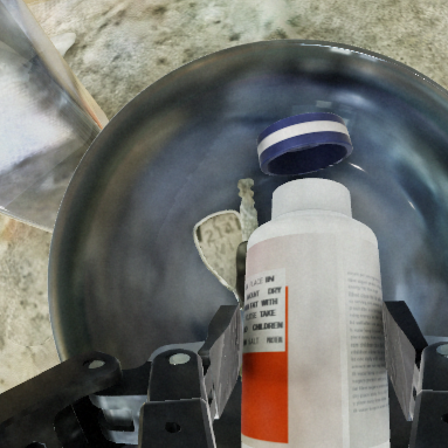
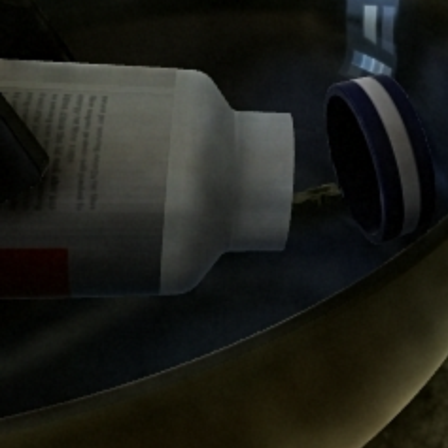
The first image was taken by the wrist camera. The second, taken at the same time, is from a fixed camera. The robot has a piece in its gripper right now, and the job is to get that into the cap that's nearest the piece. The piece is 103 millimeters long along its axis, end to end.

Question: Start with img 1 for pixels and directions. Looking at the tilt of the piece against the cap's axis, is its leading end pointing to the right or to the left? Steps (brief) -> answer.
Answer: Leading end at (311, 197)
50 mm back along its center line: (313, 321)
If it were straight, that would be at (338, 318)
The difference has a component of 23.5 px to the left
At about 2.67 px/mm, that's 23.5 / 2.67 = 8.8 mm
Its back end leans asin(8.8 / 50) = 10° that way, so its leading end points to the right
So: right

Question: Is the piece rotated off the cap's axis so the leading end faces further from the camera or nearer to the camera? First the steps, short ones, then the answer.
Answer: If it were straight, the piece would be seen about 78° from end-on
It's seen about 63° from end-on
Its back end leans 78 - 63 = 15° nearer to the camera, so its leading end points further from the camera
So: further

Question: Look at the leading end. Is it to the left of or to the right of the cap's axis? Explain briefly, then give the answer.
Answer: Leading end at (311, 197), cap at (307, 160)
Gap along the axis ≈ 15.9 mm
Pushed straight in, it lands at (302, 161)
Its miss has a component of 4.3 px to the left
Scale that way ≈ 2.38 px/mm
Offset = 4.3 / 2.38 = 1.8 mm
So: left
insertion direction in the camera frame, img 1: [-0.21, -0.93, 0.29]
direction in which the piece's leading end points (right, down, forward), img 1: [-0.01, -0.85, 0.53]
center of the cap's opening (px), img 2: (352, 164)
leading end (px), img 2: (285, 180)
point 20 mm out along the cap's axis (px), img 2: (270, 190)
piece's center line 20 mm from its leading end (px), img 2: (194, 179)
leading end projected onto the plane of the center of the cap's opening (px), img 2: (349, 161)
